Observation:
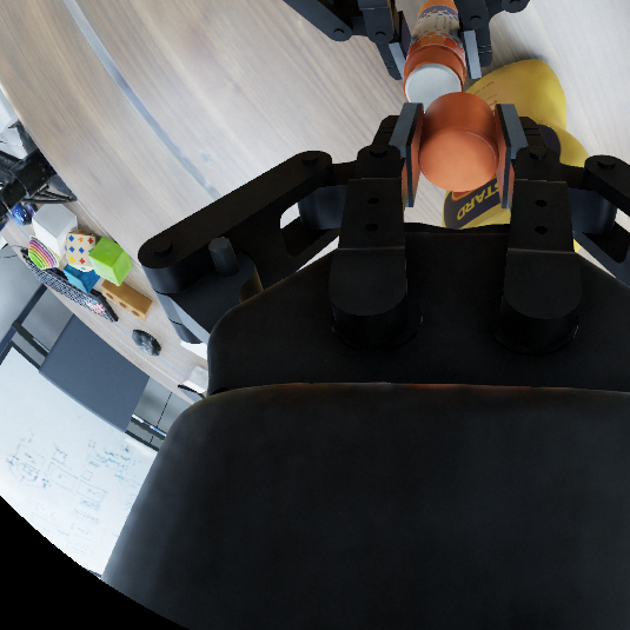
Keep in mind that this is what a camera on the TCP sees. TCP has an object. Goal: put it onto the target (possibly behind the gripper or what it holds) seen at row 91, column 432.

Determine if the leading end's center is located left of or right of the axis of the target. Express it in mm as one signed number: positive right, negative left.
11.0
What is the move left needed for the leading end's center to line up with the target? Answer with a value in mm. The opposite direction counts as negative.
11.0
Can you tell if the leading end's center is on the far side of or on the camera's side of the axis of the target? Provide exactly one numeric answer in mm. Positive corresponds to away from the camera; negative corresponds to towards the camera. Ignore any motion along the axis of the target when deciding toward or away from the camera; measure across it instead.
5.0
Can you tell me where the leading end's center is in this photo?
(458, 123)
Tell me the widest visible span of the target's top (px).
56 px
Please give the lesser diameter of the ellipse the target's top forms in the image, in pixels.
49 px
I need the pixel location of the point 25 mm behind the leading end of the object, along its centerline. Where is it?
(458, 163)
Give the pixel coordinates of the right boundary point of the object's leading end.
(494, 125)
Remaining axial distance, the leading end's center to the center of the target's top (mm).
15.6 mm
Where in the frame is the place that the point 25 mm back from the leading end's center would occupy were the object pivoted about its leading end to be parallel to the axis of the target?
(458, 163)
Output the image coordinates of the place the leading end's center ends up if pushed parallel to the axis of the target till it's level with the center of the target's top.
(458, 103)
